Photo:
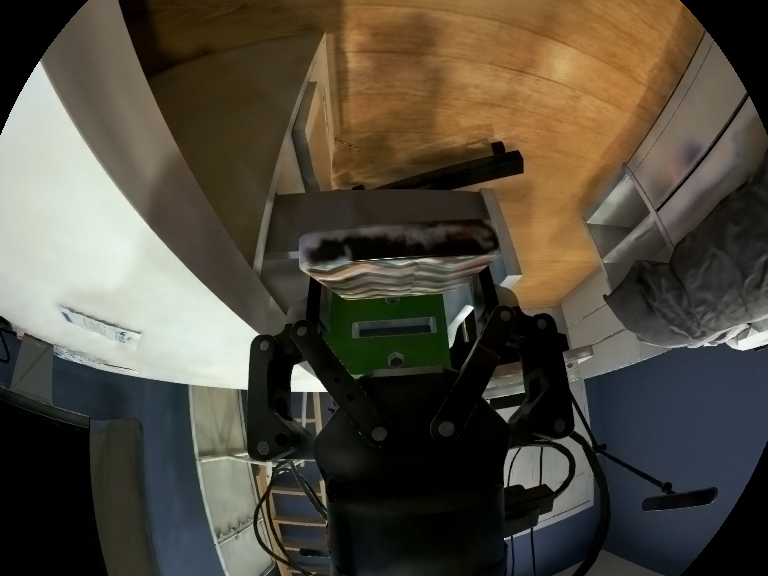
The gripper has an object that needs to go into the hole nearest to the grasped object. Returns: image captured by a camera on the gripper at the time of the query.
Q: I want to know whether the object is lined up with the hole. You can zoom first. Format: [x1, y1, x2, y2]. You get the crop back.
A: [250, 100, 570, 420]
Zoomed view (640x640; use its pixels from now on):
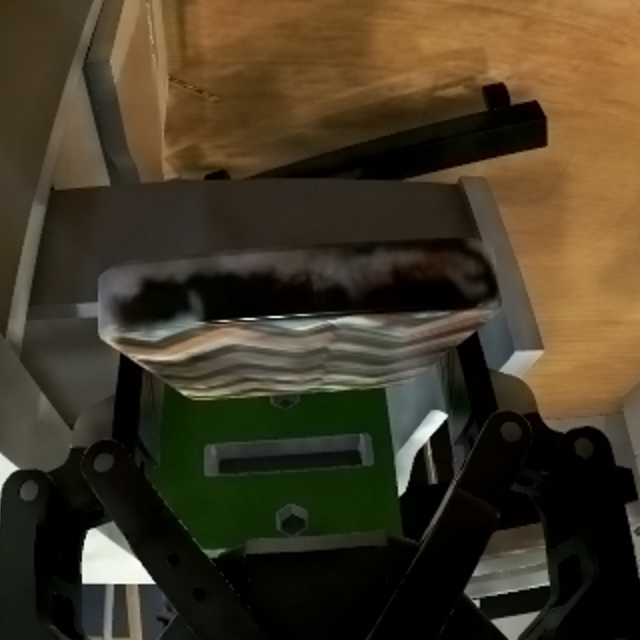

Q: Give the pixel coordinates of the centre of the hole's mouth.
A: [288, 455]

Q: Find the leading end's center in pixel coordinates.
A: [298, 374]

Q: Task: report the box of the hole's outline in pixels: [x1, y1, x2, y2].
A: [210, 434, 367, 475]

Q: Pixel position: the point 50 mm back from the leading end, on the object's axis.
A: [299, 344]

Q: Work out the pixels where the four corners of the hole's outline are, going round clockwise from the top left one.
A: [210, 445], [364, 434], [367, 464], [211, 475]

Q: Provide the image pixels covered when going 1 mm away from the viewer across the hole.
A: 1.8

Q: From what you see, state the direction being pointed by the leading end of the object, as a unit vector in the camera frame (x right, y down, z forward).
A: [0.05, 0.16, 0.99]

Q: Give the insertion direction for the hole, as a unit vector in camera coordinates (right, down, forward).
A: [0.08, 0.42, 0.90]

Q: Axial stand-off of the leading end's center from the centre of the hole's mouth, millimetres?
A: Hard to tell at this size: about 76 to 108 mm. A closer look would help.

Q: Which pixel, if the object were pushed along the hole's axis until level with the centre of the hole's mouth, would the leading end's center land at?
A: [303, 455]

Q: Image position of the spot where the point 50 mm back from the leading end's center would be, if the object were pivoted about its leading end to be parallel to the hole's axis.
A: [293, 300]

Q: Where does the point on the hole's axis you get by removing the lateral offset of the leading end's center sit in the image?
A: [275, 374]

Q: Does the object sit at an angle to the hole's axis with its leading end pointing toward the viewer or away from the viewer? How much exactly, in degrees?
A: Away, 16 deg

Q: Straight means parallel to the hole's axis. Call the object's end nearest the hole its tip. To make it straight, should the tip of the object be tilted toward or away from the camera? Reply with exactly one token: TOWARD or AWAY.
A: TOWARD

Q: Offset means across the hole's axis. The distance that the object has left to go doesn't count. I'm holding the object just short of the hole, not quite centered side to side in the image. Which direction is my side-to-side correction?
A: Leftward.

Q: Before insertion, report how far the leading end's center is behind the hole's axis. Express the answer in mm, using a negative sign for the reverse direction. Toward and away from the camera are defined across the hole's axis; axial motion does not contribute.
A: -1.0
